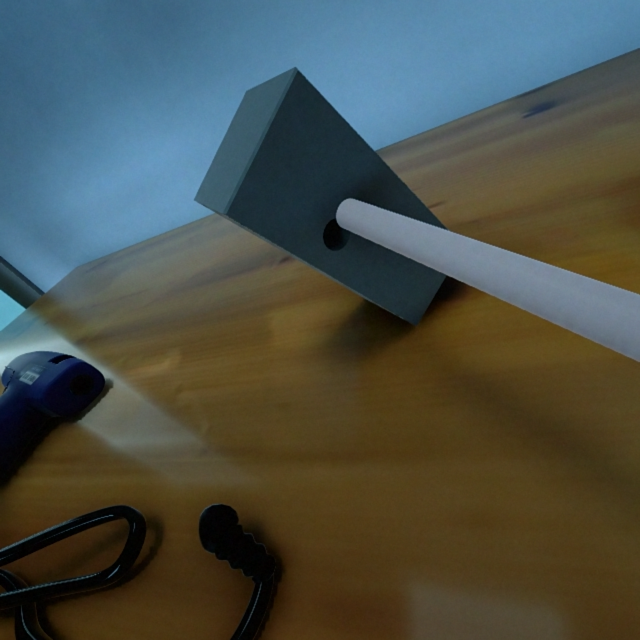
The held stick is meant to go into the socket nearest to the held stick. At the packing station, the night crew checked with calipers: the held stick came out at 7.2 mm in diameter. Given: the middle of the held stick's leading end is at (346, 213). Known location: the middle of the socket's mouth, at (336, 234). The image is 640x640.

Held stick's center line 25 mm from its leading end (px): (423, 243)
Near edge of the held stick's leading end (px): (335, 210)
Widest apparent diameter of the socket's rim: 33 px
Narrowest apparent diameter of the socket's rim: 26 px
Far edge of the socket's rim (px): (349, 237)
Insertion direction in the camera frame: [-0.51, -0.38, 0.77]
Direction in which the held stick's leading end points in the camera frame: [-0.54, -0.47, 0.70]
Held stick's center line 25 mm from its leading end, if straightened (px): (422, 229)
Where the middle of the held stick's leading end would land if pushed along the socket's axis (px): (334, 210)
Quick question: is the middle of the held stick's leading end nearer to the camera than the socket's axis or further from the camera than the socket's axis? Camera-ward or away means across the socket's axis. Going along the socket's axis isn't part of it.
Nearer
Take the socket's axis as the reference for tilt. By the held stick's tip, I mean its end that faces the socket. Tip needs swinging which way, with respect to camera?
Away from the camera.
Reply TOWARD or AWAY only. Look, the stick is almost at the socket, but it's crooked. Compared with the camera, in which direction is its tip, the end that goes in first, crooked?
TOWARD
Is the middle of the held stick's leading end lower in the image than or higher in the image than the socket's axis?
Higher
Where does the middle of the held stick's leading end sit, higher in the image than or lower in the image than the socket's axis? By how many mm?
5.8 mm higher
